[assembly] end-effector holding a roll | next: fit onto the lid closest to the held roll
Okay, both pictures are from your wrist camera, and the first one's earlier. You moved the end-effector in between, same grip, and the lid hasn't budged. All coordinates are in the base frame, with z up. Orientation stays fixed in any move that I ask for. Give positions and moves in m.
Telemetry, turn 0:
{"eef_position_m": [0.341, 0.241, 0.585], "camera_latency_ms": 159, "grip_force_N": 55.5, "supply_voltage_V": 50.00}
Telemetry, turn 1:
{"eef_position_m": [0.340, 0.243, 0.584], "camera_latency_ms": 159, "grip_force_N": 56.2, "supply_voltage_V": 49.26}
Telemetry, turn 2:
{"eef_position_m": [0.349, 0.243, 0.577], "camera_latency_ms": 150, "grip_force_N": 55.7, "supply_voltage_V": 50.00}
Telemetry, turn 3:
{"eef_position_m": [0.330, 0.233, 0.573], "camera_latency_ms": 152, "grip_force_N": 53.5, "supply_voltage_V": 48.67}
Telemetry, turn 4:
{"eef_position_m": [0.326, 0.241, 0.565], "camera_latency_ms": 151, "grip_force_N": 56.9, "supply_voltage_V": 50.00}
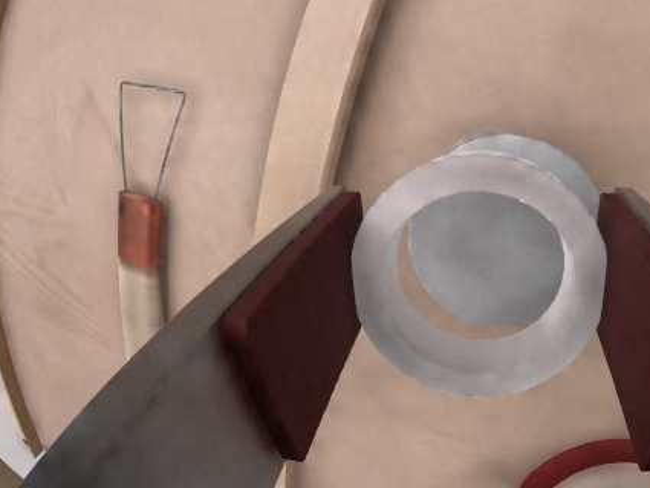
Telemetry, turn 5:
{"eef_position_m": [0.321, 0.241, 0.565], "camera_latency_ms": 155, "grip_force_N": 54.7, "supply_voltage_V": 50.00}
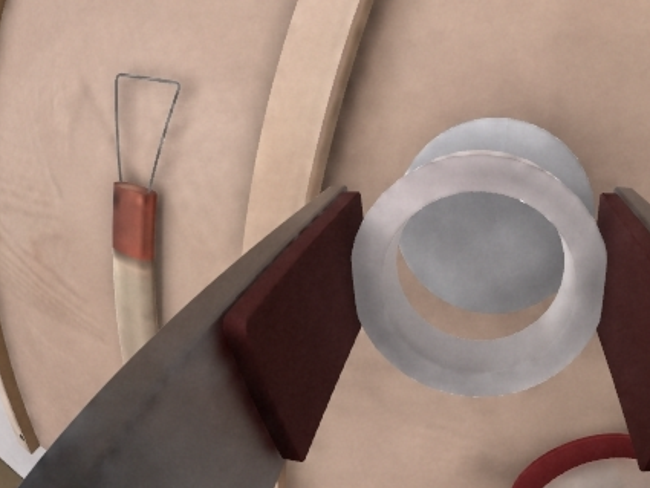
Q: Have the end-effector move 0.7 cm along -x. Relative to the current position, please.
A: [-0.007, 0.000, 0.000]
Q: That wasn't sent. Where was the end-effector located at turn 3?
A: [0.330, 0.233, 0.573]
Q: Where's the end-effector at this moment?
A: [0.321, 0.241, 0.565]
